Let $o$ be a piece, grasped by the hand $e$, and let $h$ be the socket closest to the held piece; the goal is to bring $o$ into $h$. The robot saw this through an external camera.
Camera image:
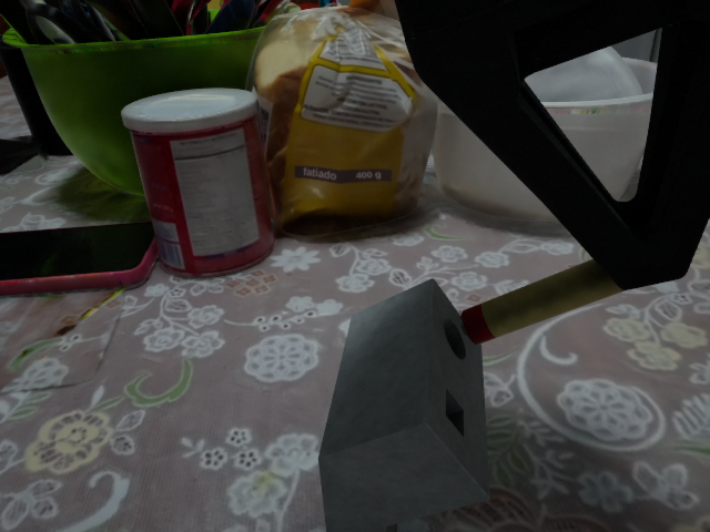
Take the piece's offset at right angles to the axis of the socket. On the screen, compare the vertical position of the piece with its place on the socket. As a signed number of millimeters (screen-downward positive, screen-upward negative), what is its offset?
-1.4 mm
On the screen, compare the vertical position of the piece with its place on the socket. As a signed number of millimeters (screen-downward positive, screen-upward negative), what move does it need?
+1.4 mm
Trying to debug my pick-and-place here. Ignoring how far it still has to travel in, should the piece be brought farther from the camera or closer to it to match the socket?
Farther
